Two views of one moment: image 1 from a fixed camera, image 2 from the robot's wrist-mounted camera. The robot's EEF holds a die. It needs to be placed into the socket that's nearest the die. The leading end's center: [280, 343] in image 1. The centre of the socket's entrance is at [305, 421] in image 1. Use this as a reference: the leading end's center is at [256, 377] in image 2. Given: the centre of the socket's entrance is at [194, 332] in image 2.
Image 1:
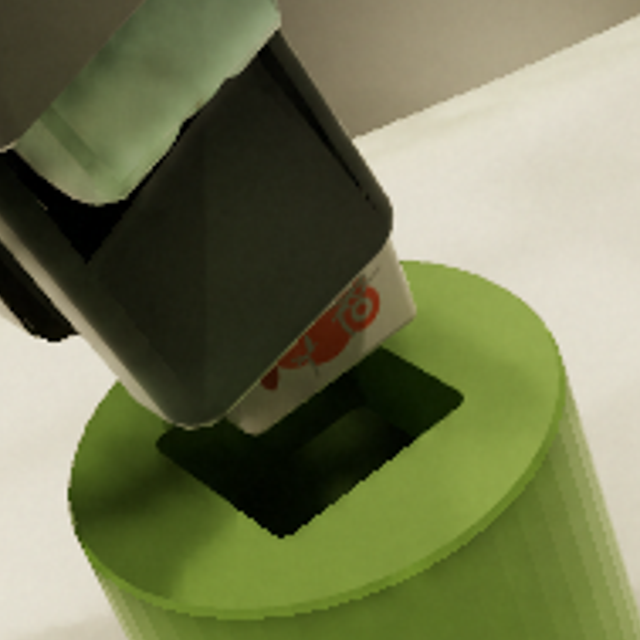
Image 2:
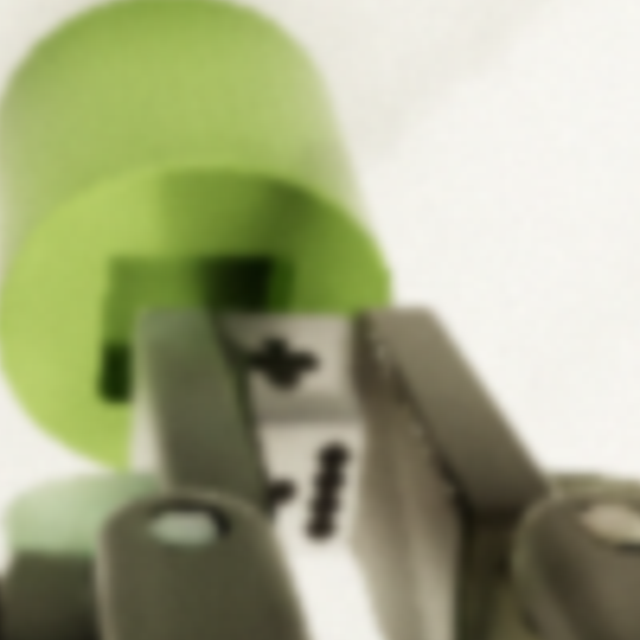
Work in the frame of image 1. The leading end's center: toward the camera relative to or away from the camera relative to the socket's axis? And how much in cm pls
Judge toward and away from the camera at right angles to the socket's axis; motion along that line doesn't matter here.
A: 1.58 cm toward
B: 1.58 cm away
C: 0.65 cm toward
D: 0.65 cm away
D
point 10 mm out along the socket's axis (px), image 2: [206, 401]
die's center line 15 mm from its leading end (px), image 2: [281, 486]
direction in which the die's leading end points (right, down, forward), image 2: [0.02, -0.51, 0.86]
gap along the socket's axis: 0.26 cm
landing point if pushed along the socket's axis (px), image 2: [252, 359]
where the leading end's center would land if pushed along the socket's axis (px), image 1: [290, 369]
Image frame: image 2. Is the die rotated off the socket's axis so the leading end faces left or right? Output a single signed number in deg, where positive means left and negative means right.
0.6
